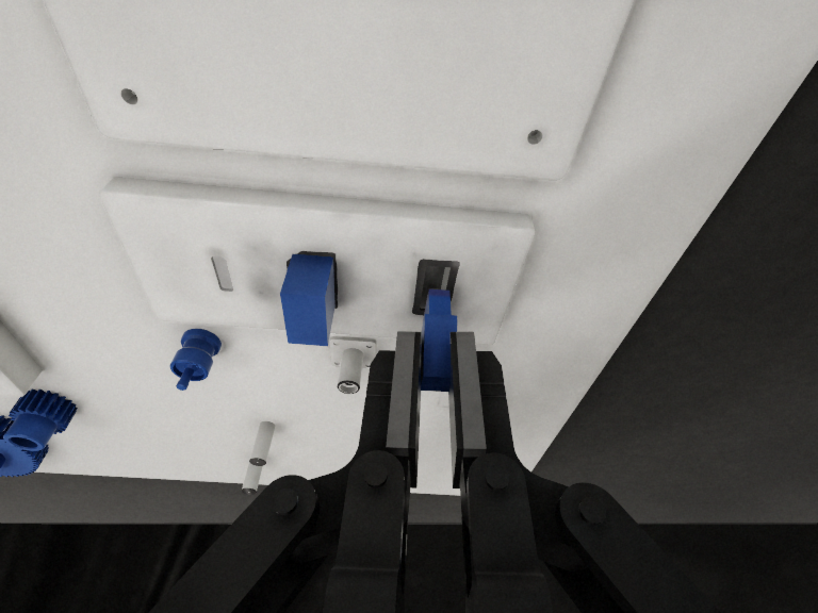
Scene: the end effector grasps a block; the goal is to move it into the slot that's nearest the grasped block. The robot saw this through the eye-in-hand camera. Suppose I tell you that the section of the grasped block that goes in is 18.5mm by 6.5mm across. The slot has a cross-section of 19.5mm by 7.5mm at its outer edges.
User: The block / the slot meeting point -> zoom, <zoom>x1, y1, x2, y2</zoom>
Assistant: <zoom>340, 230, 530, 420</zoom>
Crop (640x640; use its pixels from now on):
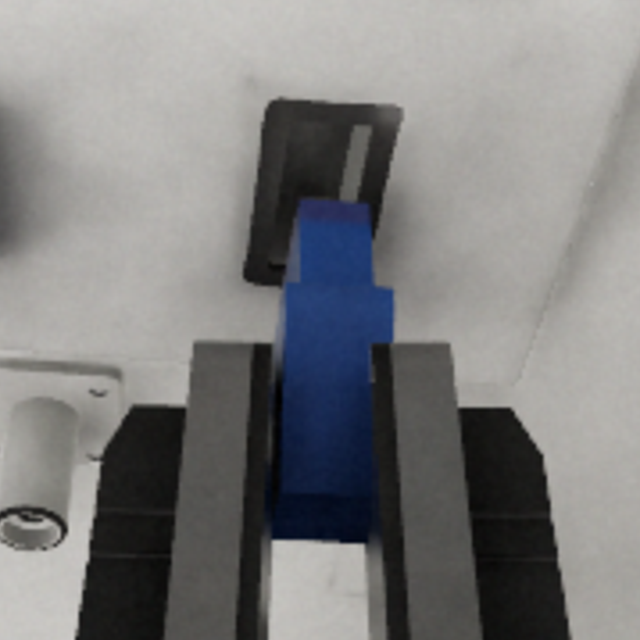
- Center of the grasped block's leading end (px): [321, 258]
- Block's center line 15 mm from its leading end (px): [324, 398]
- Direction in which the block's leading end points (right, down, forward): [0.02, -0.83, 0.56]
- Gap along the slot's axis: 2 mm
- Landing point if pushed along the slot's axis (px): [321, 245]

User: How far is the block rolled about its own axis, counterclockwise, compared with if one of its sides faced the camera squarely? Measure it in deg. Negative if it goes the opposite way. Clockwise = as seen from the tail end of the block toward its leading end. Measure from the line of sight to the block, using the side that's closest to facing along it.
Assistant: -8

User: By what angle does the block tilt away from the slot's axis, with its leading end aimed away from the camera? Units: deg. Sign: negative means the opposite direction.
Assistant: -10

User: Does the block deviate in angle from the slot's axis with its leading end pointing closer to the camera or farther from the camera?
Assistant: Closer

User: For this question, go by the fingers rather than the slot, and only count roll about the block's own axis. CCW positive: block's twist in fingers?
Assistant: -6°

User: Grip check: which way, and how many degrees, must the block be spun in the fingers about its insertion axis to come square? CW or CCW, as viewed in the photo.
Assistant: CCW 6°

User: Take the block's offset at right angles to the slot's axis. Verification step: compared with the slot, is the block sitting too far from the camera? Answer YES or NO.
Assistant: YES

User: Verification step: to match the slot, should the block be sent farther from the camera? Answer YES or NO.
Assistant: NO
